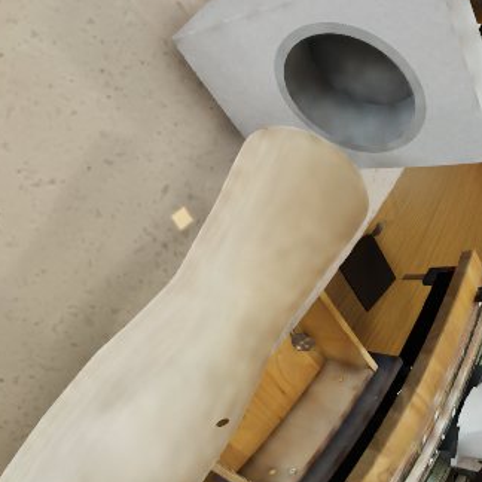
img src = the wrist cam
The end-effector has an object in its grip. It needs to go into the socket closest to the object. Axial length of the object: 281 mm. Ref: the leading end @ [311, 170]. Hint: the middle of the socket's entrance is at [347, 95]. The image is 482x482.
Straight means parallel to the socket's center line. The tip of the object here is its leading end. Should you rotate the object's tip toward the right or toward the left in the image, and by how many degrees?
Toward the left, 3°
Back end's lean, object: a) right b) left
b
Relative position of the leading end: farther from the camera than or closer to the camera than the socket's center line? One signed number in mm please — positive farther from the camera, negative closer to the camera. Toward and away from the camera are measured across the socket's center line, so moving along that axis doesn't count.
16.9
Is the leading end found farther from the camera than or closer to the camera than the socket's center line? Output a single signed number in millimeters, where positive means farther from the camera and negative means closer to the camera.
16.9
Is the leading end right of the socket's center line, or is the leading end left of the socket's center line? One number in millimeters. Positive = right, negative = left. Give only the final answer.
-0.1
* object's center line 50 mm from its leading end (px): [226, 310]
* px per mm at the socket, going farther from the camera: 2.2
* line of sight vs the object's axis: 60°
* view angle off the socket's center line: 48°
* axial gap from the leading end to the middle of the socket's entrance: 19.5 mm
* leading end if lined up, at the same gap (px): [325, 143]
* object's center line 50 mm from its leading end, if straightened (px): [236, 315]
